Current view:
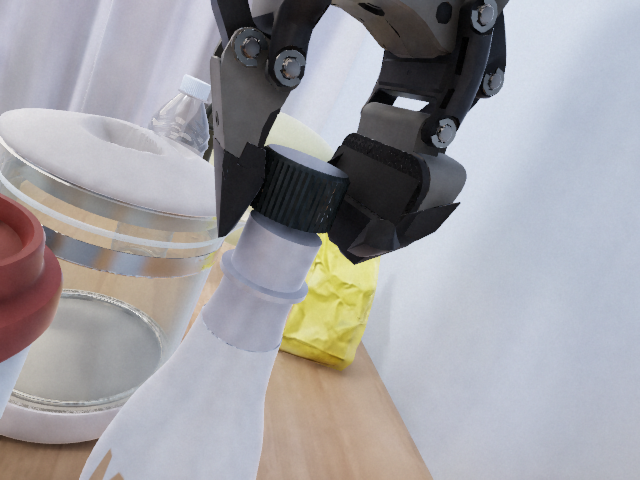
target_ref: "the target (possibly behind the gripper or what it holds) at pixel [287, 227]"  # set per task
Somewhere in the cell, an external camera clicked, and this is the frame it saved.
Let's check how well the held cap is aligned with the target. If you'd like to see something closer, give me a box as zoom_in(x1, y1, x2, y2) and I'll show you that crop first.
zoom_in(220, 130, 370, 280)
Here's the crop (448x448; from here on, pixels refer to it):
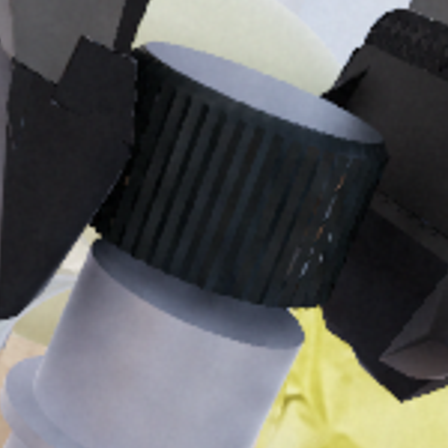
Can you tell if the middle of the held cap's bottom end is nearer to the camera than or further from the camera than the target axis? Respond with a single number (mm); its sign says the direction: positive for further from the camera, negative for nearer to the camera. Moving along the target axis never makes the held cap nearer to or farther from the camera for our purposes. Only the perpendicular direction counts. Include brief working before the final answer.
Lower end at (205, 247), target at (200, 289)
Gap along the axis ≈ 2.8 mm
Pushed straight on, it lands at (195, 268)
Its miss has a component of 17.3 px further from the camera
Scale that way ≈ 2.38 px/mm
Offset = 17.3 / 2.38 = 7.3 mm
So: 7.3
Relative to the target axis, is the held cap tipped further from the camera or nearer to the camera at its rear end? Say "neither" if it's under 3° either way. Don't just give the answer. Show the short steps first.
Lower end at (205, 247)
10 mm back along its center line: (235, 168)
If it were straight, that would be at (240, 170)
The difference has a component of 0.3 px nearer to the camera
At about 1.61 px/mm, that's 0.3 / 1.61 = 0.2 mm
Its rear end leans asin(0.2 / 10) = 1° that way, so its lower end points further from the camera
So: neither
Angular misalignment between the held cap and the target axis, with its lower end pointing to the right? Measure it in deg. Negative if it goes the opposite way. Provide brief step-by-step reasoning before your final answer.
Lower end at (205, 247)
10 mm back along its center line: (235, 168)
If it were straight, that would be at (240, 170)
The difference has a component of 4.5 px to the left
At about 8.78 px/mm, that's 4.5 / 8.78 = 0.5 mm
Its rear end leans asin(0.5 / 10) = 3° that way, so its lower end points to the right
So: 3
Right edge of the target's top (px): (306, 337)
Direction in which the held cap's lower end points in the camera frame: [-0.37, 0.88, 0.30]
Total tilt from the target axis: 3°
